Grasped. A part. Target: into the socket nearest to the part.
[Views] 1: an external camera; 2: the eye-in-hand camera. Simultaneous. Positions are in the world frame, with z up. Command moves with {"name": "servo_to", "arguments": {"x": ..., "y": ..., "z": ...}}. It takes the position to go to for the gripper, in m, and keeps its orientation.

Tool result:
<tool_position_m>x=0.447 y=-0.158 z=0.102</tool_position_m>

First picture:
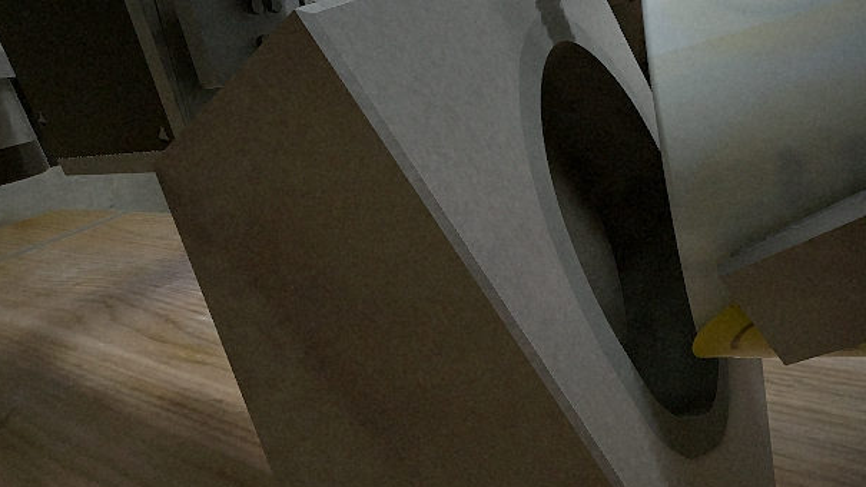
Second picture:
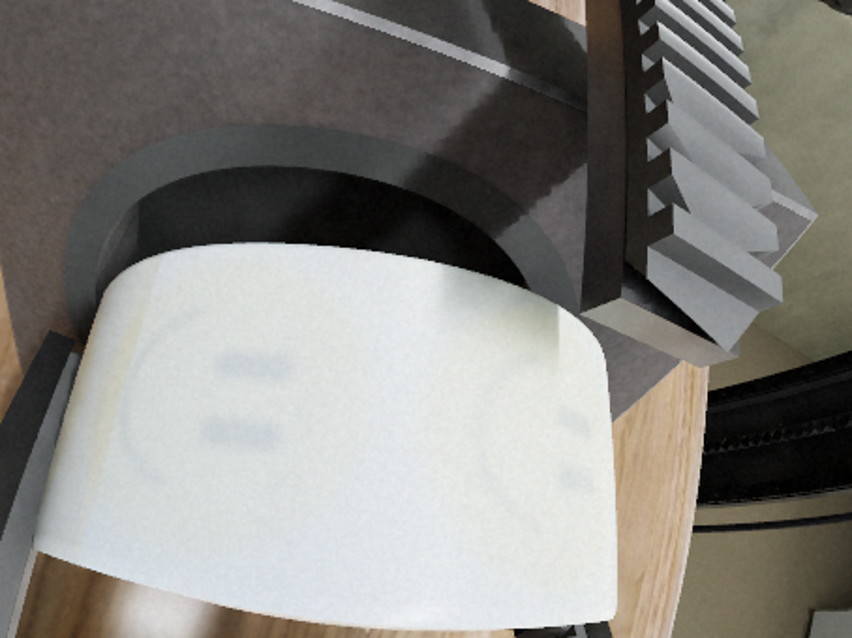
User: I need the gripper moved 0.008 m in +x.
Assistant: {"name": "servo_to", "arguments": {"x": 0.455, "y": -0.158, "z": 0.102}}
